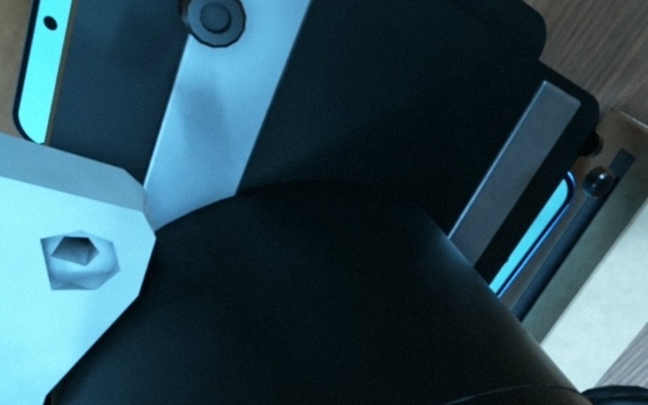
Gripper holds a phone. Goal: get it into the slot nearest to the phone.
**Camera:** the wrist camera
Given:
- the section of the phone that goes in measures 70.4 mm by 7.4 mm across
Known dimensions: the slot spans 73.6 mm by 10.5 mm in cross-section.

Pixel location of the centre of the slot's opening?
(540, 281)

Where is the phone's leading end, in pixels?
(515, 270)

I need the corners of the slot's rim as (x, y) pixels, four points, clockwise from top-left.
(609, 167), (620, 178), (480, 380), (479, 360)

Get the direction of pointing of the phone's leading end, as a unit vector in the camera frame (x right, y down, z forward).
[0.86, 0.45, 0.22]

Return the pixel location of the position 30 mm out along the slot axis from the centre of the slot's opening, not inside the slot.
(449, 238)

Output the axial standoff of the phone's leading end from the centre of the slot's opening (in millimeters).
4

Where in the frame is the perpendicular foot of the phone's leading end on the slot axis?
(529, 276)

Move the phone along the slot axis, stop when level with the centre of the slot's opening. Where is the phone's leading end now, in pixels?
(525, 275)

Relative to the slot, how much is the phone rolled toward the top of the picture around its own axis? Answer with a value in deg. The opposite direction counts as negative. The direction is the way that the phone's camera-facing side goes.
0

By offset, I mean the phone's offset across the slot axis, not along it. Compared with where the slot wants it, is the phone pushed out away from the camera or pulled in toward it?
Pushed out

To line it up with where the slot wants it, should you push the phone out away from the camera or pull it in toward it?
Pull in

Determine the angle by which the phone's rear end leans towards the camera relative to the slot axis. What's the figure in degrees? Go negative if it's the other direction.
3

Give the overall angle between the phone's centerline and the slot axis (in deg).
5
